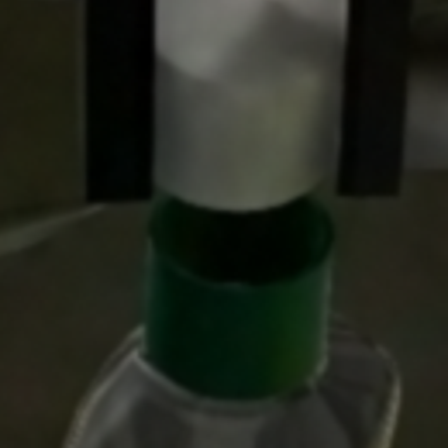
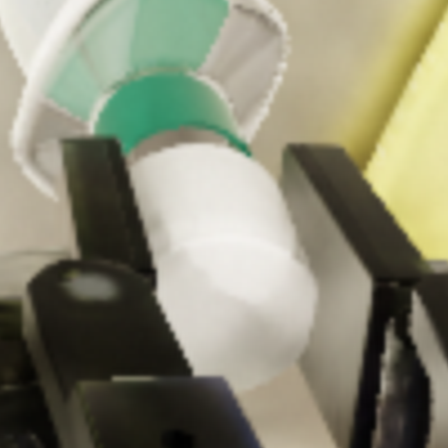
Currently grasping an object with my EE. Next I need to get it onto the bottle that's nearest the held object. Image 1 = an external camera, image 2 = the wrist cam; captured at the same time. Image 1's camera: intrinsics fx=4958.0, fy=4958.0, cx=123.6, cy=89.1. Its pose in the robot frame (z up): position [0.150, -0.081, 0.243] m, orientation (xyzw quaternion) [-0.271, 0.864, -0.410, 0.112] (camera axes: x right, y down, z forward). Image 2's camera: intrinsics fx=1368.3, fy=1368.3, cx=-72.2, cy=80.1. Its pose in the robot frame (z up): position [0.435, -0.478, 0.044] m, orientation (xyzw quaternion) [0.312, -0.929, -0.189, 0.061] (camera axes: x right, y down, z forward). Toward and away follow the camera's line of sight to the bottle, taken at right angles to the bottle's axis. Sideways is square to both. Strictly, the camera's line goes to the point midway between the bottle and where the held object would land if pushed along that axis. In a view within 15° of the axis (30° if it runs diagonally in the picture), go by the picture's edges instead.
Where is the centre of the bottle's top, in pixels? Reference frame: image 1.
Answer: (241, 230)
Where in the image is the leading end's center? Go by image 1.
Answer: (232, 134)
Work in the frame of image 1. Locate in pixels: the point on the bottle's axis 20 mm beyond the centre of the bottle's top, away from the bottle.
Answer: (249, 89)
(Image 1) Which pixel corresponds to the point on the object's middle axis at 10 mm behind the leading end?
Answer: (238, 69)
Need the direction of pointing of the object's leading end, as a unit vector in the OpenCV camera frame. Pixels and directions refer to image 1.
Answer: [-0.04, 0.69, 0.72]
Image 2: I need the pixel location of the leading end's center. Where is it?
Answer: (189, 223)
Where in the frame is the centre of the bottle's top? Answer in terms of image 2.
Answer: (182, 191)
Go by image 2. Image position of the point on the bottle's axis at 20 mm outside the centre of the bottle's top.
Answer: (211, 270)
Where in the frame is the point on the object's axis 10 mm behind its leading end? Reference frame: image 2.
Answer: (204, 273)
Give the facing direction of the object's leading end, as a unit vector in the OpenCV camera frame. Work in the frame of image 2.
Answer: [0.00, -0.49, 0.87]
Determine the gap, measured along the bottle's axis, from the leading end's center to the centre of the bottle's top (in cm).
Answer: 1.22
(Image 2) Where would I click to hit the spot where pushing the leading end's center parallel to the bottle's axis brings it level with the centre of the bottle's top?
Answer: (173, 177)
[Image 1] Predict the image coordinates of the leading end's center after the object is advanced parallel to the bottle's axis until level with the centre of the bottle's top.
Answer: (227, 218)
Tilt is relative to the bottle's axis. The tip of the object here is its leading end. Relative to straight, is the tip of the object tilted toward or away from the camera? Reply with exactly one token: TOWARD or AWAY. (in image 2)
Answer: TOWARD
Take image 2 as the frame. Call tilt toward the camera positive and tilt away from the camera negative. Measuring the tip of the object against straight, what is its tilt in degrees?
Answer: +6°
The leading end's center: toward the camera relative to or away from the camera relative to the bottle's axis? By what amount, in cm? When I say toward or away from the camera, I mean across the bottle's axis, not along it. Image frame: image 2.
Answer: 0.23 cm toward
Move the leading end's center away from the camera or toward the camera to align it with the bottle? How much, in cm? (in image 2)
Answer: 0.23 cm away
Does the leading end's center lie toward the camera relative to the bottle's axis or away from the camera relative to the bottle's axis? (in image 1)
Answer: away
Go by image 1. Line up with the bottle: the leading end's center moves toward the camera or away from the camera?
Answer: toward
